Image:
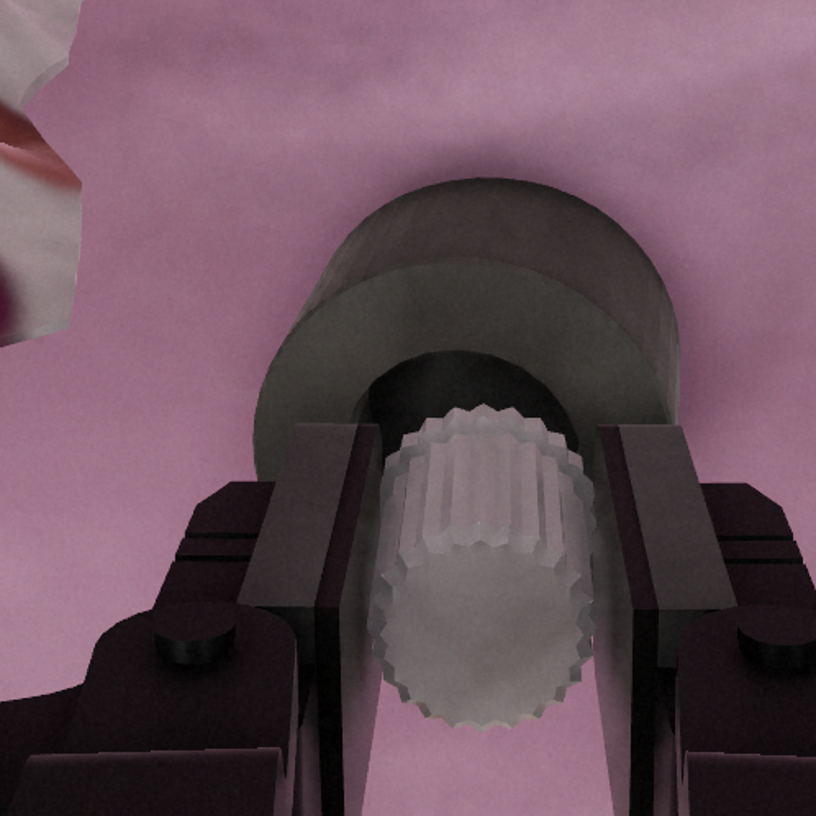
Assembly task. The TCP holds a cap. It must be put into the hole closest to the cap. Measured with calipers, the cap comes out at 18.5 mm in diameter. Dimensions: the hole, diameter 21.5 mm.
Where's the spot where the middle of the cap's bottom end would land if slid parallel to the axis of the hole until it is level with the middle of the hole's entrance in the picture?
(500, 443)
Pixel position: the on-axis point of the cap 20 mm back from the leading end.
(481, 614)
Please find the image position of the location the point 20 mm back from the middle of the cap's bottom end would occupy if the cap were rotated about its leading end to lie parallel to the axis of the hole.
(454, 631)
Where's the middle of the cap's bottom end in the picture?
(484, 509)
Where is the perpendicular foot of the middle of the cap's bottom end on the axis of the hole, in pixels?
(441, 528)
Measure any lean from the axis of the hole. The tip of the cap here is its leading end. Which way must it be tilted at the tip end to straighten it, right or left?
right
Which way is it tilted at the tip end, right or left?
left
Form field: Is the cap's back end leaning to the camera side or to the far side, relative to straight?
The back end leans 5° to the camera side.
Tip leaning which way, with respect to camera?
Away from the camera.
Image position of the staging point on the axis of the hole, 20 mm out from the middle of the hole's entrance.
(431, 566)
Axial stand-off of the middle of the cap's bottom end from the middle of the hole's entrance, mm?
13.3 mm
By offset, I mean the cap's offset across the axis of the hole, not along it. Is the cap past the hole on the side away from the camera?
No
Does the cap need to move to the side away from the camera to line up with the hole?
Yes
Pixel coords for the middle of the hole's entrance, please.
(461, 461)
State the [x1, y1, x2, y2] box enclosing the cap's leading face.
[372, 403, 596, 612]
